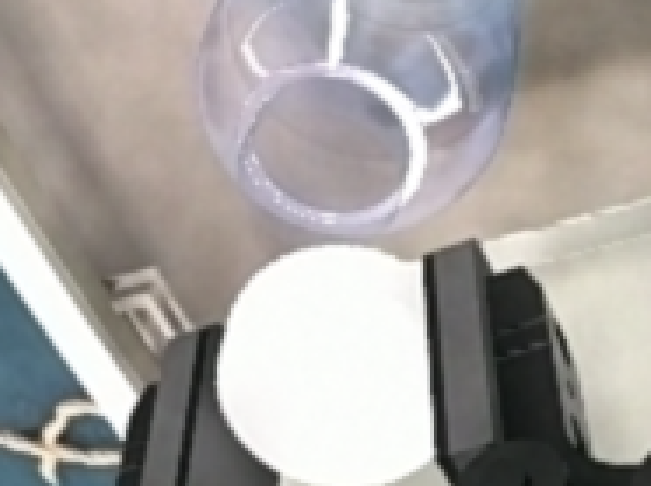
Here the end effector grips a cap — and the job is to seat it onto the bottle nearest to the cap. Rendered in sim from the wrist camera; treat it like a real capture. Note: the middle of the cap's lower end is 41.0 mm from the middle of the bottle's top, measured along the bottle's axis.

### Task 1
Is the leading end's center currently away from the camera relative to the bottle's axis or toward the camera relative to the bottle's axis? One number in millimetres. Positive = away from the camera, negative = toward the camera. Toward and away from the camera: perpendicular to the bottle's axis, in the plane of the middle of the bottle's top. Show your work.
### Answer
Leading end at (345, 349), bottle at (330, 149)
Gap along the axis ≈ 41.0 mm
Pushed straight on, it lands at (391, 181)
Its miss has a component of 11.6 px away from the camera
Scale that way ≈ 5.28 px/mm
Offset = 11.6 / 5.28 = 2.2 mm
Final answer: 2.2
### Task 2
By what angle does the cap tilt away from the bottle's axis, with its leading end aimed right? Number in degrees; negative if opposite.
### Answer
-2
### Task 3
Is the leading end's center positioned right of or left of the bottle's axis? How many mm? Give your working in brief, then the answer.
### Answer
Leading end at (345, 349), bottle at (330, 149)
Gap along the axis ≈ 41.0 mm
Pushed straight on, it lands at (391, 181)
Its miss has a component of 68.0 px right
Scale that way ≈ 6.36 px/mm
Offset = 68.0 / 6.36 = 10.7 mm
Final answer: Right, 10.7 mm
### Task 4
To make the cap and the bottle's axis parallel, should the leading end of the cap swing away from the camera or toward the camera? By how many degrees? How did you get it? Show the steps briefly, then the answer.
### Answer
If it were straight, the cap would be seen about 42° from end-on
It's seen about 33° from end-on
Its rear end leans 42 - 33 = 9° toward the camera, so its leading end points away from the camera
Final answer: Toward, 9°
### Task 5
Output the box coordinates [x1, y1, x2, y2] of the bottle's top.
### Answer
[235, 62, 427, 229]
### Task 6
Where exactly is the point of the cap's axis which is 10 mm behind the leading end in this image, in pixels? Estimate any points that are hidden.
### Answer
(337, 391)
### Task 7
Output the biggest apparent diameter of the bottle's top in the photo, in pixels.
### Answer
197 px
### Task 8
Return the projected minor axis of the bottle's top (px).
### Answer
163 px
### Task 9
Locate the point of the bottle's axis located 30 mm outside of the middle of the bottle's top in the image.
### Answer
(289, 262)
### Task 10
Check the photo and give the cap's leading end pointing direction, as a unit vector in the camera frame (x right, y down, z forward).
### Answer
[0.05, -0.45, 0.89]
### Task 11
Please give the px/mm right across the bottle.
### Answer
6.4
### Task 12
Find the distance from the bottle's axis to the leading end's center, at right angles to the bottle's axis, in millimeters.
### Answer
10.9 mm
